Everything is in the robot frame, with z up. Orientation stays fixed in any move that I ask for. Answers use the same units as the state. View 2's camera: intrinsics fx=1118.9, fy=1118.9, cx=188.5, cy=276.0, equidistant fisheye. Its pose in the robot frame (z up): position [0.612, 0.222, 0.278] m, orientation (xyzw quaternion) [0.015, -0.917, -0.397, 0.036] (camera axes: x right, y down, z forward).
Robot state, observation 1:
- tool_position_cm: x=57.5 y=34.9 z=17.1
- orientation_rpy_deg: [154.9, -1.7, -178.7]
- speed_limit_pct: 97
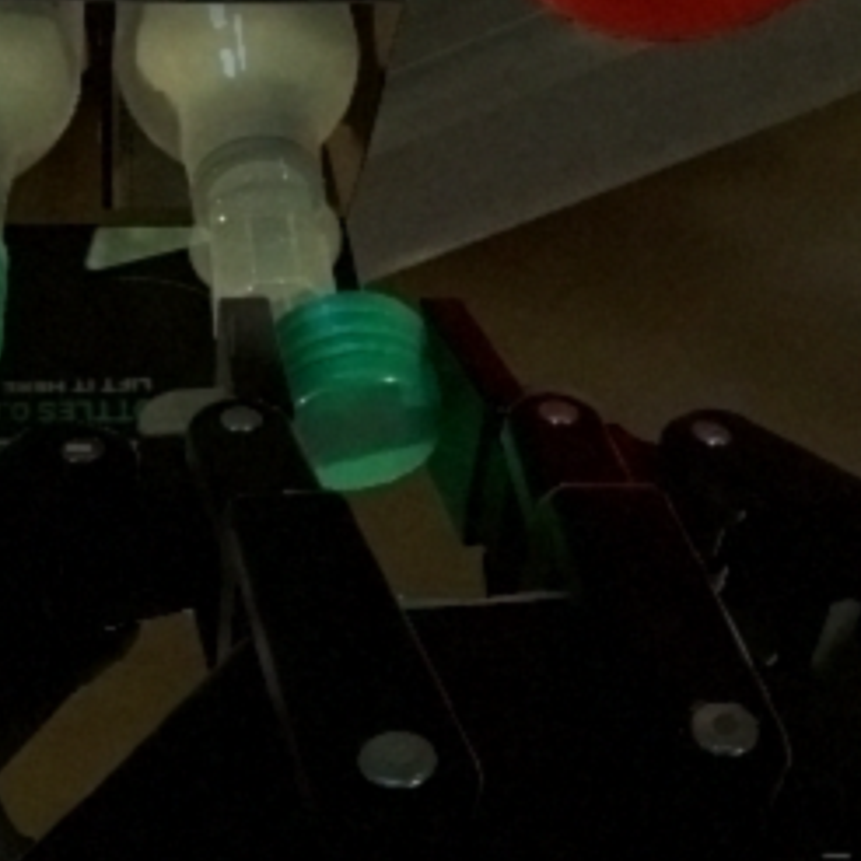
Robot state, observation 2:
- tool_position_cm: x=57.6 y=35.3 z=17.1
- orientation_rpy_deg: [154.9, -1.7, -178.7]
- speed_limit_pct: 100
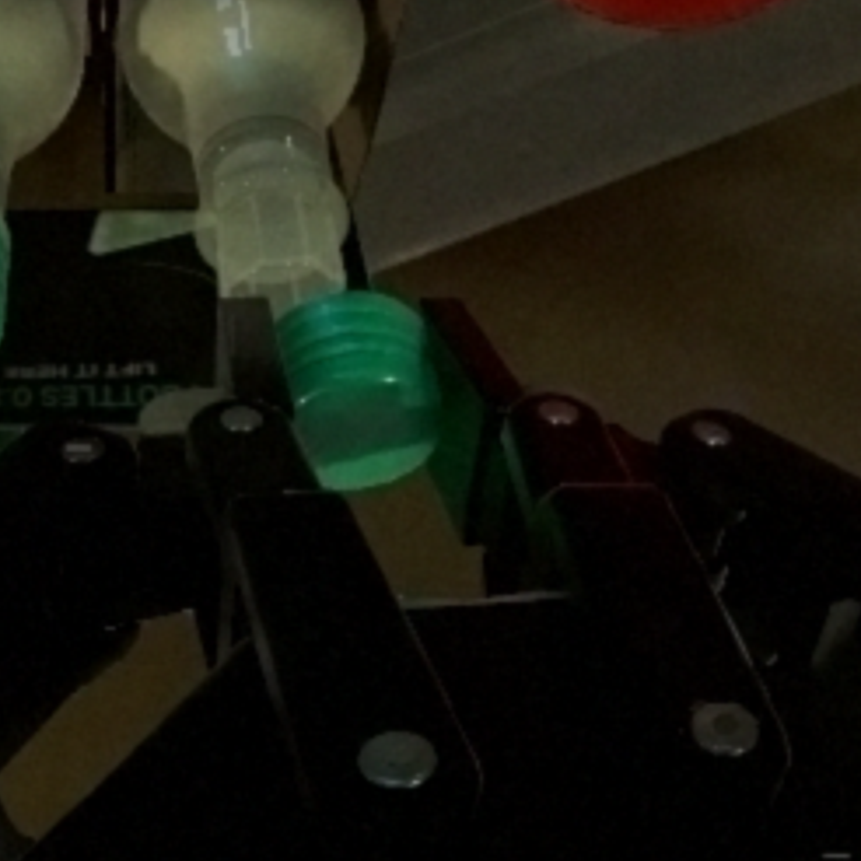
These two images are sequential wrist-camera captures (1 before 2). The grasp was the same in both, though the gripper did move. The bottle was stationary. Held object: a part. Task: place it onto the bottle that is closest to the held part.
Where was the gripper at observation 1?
x=57.5 y=34.9 z=17.1
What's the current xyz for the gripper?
x=57.6 y=35.3 z=17.1
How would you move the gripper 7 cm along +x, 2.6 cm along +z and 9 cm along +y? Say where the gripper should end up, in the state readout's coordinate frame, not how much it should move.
x=64.6 y=44.3 z=19.7
